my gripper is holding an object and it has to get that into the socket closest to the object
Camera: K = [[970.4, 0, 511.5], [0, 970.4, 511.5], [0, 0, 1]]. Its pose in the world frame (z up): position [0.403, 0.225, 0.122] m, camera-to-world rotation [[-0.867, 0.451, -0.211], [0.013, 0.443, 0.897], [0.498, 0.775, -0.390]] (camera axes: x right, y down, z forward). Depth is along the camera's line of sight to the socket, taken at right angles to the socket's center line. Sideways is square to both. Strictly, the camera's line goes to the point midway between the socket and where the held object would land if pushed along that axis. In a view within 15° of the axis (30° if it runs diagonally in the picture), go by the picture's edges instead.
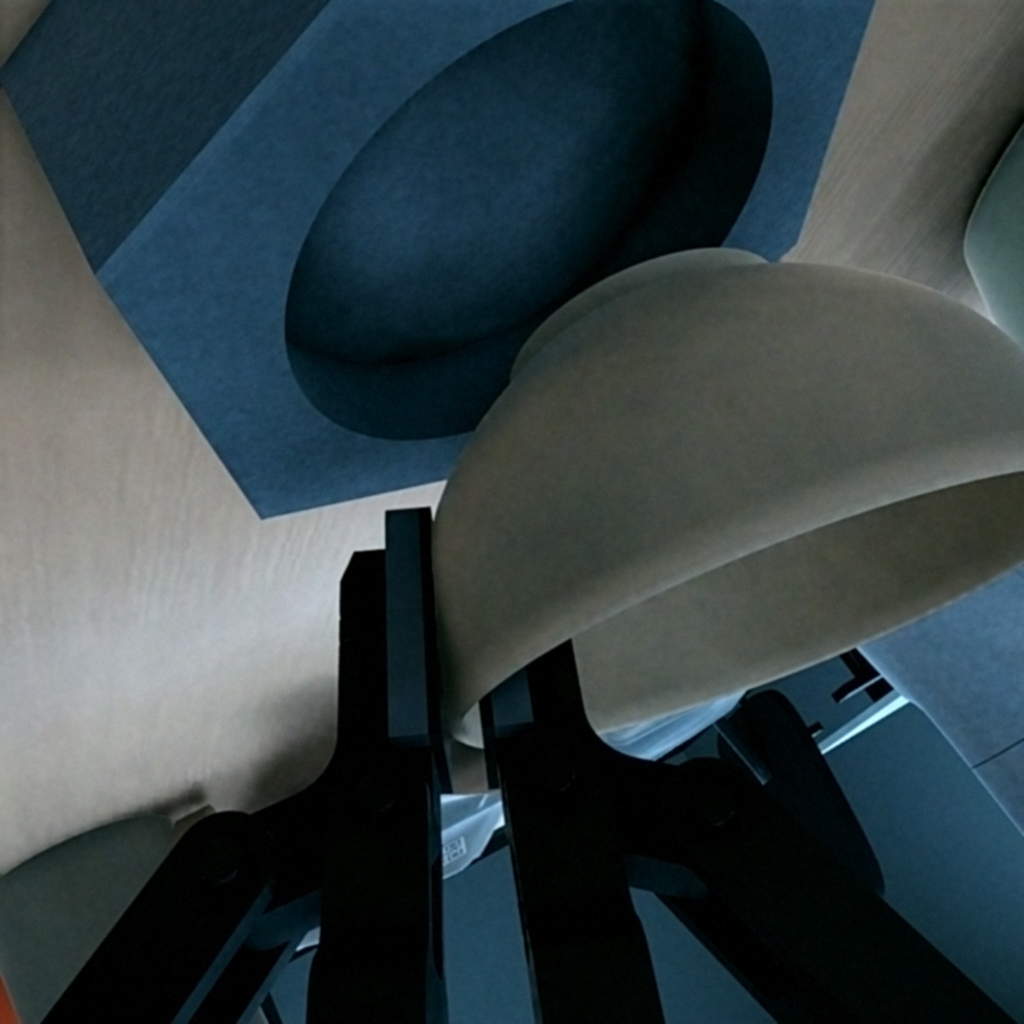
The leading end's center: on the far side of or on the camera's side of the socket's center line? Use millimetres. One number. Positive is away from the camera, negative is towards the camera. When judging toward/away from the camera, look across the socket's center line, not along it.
26
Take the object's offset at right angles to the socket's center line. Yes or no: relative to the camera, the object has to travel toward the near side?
Yes
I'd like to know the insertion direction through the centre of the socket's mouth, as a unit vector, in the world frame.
[0.00, 0.00, -1.00]
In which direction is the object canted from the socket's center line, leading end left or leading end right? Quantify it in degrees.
right, 12 deg
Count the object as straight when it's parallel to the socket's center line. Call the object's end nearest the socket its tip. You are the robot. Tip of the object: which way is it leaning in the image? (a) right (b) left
a
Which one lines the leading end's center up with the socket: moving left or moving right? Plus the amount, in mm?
left, 4 mm
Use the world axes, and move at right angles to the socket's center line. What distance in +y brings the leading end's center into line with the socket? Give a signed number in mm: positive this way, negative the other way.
-22
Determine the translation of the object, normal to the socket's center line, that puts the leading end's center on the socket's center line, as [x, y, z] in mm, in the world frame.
[15.2, -21.9, 0.0]
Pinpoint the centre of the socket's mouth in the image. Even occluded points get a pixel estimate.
(542, 257)
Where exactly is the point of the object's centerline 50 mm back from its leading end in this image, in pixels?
(763, 614)
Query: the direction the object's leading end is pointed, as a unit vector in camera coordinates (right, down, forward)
[-0.31, -0.88, 0.37]
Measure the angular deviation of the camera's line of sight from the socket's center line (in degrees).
56 deg
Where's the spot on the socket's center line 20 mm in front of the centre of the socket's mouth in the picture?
(614, 352)
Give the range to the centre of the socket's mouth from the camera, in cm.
15.0 cm
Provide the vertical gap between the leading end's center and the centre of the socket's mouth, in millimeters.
9 mm
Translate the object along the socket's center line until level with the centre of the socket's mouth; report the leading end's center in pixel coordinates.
(615, 308)
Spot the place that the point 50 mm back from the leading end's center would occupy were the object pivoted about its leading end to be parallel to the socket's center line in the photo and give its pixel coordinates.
(828, 581)
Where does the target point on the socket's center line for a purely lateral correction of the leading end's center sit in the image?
(573, 298)
